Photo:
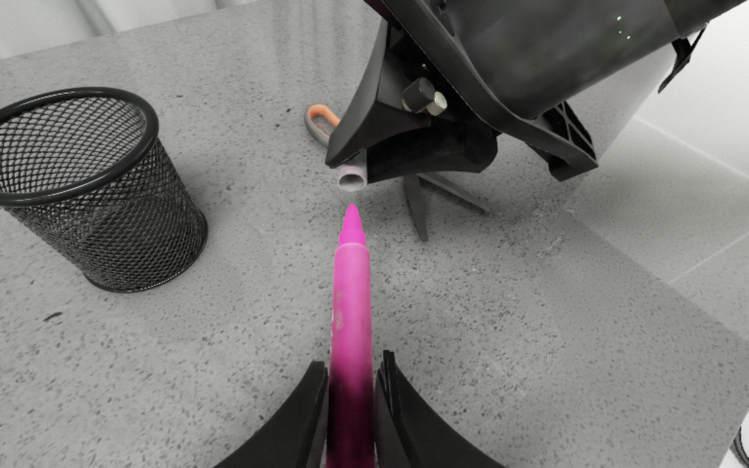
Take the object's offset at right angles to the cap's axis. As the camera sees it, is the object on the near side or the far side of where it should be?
the near side

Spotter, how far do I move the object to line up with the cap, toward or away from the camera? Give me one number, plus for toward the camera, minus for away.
-5 mm
